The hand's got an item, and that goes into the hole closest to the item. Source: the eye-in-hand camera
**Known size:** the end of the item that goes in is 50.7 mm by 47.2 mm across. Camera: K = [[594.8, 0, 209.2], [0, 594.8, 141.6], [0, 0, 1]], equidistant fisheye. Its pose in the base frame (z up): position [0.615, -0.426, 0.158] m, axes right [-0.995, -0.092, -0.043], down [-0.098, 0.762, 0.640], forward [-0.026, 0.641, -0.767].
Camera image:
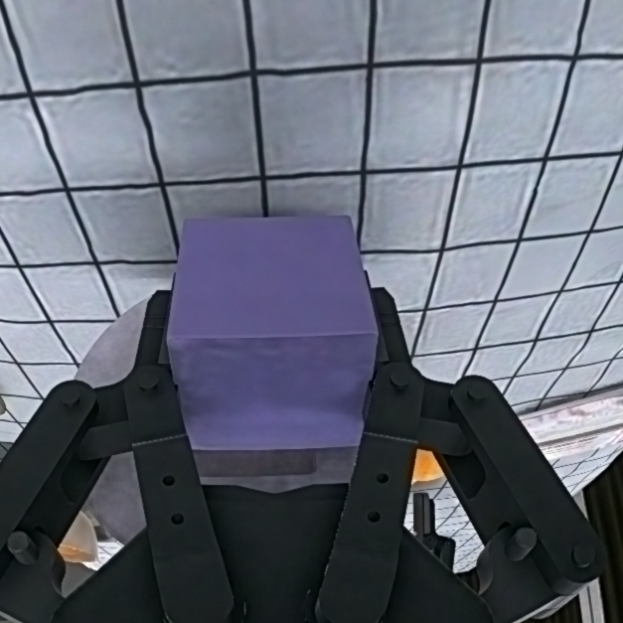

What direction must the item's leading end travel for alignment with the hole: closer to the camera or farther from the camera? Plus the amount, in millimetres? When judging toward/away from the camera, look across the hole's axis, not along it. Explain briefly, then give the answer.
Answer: Leading end at (271, 388), hole at (231, 406)
Gap along the axis ≈ 12.3 mm
Pushed straight in, it lands at (273, 405)
Its miss has a component of 5.5 px closer to the camera
Scale that way ≈ 2.69 px/mm
Offset = 5.5 / 2.69 = 2.0 mm
So: Farther, 2.0 mm
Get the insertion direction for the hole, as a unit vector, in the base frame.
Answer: [-0.22, 0.98, 0.00]
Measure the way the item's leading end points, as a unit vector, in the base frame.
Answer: [-0.16, 0.97, 0.20]
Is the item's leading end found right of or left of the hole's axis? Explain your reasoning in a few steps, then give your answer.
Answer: Leading end at (271, 388), hole at (231, 406)
Gap along the axis ≈ 12.3 mm
Pushed straight in, it lands at (273, 405)
Its miss has a component of 41.5 px right
Scale that way ≈ 3.07 px/mm
Offset = 41.5 / 3.07 = 13.5 mm
So: Right
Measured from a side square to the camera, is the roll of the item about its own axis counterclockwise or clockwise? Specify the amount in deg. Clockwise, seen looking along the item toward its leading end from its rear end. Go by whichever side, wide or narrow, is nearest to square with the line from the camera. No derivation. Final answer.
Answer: Counterclockwise, 2°
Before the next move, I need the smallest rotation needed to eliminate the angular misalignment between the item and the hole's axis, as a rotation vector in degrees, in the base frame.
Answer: [-11, -3, 4]
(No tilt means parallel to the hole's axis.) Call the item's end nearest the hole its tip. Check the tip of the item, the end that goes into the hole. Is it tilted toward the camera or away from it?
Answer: Toward the camera
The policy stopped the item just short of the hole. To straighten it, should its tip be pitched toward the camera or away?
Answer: Its tip should be pitched away from the camera.
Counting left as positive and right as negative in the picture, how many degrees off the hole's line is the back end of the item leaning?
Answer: -5°
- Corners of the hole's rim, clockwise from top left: (159, 345), (308, 339), (316, 473), (145, 475)
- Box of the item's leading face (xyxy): [184, 332, 362, 451]
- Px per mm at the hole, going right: 3.1
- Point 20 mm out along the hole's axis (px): (225, 379)
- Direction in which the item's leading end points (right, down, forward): [0.06, 0.88, 0.47]
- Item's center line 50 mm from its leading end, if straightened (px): (262, 298)
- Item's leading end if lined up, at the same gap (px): (227, 390)
